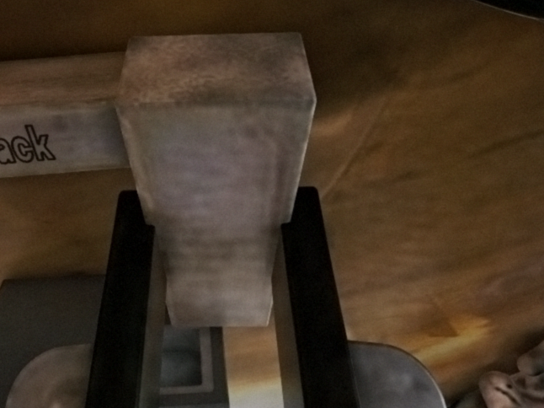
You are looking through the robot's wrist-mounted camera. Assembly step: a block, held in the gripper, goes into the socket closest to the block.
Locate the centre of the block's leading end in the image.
[219, 299]
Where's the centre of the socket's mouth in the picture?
[152, 358]
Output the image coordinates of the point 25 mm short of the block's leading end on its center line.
[218, 253]
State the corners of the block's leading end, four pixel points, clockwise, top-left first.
[174, 273], [263, 273], [268, 327], [171, 327]
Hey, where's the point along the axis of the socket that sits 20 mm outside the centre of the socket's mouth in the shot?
[143, 312]
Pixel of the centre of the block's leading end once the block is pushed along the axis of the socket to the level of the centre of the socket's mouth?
[219, 325]
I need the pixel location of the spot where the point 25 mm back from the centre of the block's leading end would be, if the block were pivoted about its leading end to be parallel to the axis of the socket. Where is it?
[218, 231]
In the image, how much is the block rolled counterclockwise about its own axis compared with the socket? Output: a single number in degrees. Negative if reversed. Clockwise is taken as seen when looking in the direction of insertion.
-3.7
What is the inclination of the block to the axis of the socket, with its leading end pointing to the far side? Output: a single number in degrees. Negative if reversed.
13.7
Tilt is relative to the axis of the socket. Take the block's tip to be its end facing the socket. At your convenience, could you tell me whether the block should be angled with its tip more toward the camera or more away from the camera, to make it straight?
Toward
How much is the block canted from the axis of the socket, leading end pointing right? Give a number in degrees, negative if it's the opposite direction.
1.9
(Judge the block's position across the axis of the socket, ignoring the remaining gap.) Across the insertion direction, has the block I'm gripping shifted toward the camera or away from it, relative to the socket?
It has shifted away from the camera.
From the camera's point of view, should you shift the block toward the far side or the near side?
The near side
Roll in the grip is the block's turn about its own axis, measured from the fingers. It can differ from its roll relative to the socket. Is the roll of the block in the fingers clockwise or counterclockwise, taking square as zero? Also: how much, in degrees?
0.1° clockwise
